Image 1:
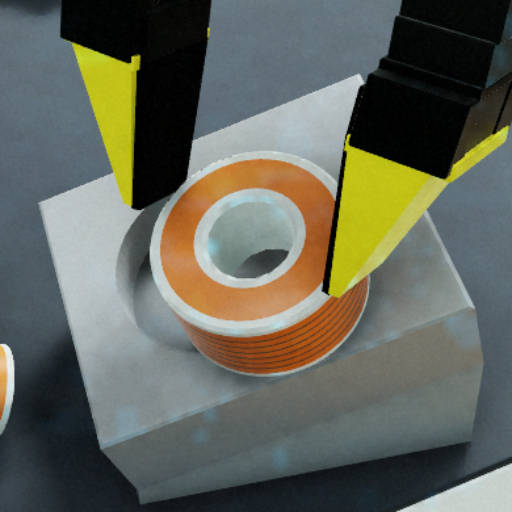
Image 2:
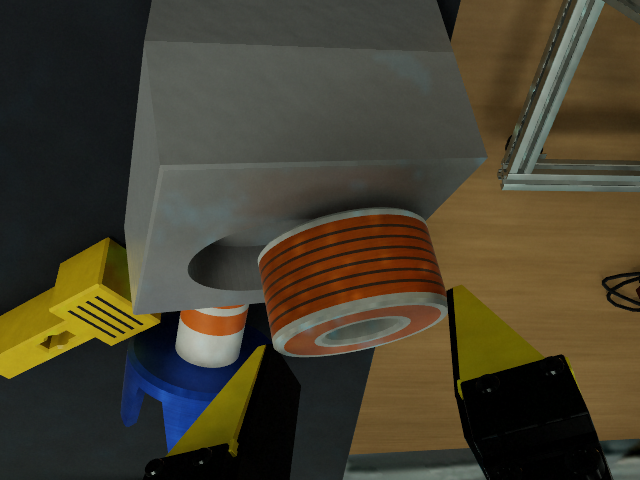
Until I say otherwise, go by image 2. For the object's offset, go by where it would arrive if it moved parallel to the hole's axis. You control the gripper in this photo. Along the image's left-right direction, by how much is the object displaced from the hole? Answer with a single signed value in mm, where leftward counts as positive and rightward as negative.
-17 mm

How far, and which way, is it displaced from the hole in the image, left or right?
17 mm right

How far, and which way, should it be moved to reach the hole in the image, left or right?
17 mm left

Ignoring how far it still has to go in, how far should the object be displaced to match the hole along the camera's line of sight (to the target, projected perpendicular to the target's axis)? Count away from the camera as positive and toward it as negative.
+5 mm
